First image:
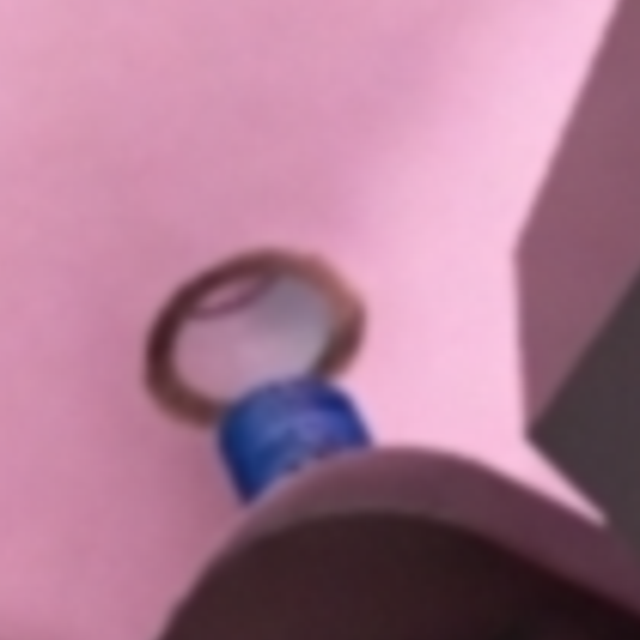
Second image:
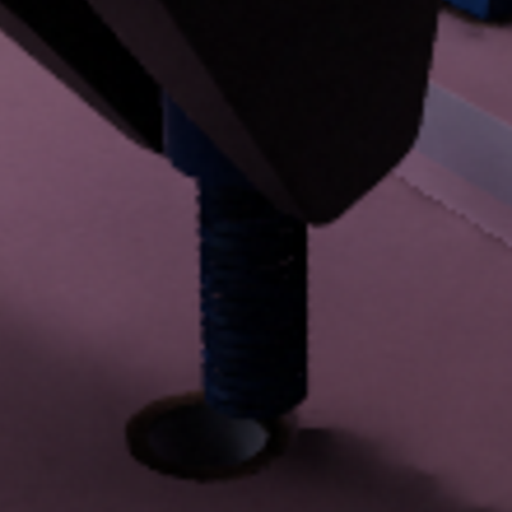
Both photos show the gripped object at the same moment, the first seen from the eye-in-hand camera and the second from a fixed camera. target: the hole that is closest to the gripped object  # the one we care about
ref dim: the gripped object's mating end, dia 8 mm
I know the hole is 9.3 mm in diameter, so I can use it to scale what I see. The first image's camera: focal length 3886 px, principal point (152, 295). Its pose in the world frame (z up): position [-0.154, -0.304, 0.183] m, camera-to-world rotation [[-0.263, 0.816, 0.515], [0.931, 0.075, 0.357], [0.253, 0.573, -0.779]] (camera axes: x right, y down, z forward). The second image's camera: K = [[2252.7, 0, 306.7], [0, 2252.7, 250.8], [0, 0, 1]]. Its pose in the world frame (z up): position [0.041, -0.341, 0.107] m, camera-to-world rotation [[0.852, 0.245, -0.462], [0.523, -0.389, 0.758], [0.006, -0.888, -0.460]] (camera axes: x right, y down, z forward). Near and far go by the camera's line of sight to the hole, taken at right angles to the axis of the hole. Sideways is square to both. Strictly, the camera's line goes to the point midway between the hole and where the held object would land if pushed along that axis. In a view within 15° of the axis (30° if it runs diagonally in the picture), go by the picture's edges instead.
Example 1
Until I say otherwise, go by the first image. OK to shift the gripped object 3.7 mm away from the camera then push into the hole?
Not yet. That move goes the wrong way. Shift the gripped object 3.7 mm toward the camera. Then push it straight in.
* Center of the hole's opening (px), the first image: (254, 342)
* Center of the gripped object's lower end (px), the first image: (287, 429)
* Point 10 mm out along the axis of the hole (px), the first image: (304, 449)
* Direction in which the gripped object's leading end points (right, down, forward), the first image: [-0.24, -0.57, 0.78]
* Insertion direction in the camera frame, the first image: [-0.25, -0.57, 0.78]
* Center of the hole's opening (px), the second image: (207, 434)
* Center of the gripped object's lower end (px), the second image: (255, 392)
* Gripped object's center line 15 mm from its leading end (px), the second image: (253, 215)
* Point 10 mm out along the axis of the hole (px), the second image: (205, 319)
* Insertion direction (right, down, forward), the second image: [-0.01, 0.89, 0.46]
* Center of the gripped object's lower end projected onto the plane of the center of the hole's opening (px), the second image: (255, 435)
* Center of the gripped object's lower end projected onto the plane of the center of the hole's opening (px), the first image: (268, 389)
